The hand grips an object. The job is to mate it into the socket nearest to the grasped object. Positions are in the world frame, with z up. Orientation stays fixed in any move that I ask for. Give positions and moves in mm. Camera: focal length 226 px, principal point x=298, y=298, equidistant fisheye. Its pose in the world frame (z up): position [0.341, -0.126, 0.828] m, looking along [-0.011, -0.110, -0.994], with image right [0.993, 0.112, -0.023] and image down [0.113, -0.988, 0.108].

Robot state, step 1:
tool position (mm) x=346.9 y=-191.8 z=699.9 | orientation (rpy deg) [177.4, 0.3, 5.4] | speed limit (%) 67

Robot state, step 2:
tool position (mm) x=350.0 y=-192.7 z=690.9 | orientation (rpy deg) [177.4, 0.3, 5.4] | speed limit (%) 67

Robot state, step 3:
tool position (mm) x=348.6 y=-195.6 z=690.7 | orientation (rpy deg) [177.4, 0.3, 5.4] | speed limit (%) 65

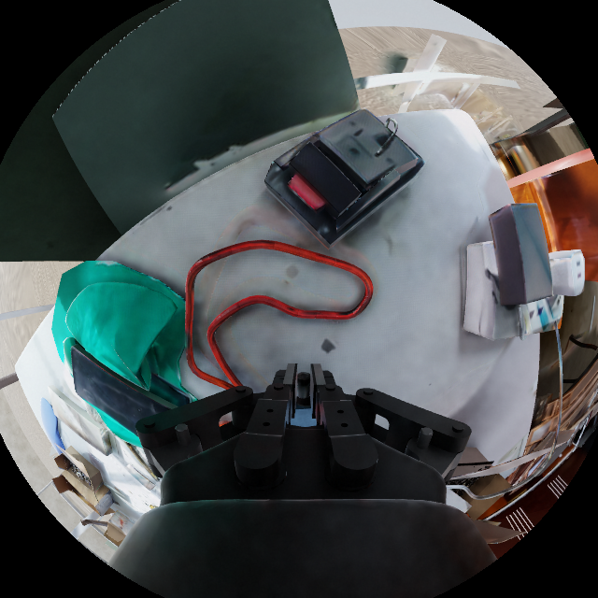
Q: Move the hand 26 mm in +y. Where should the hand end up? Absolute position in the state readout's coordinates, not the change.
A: x=348.6 y=-169.6 z=690.7
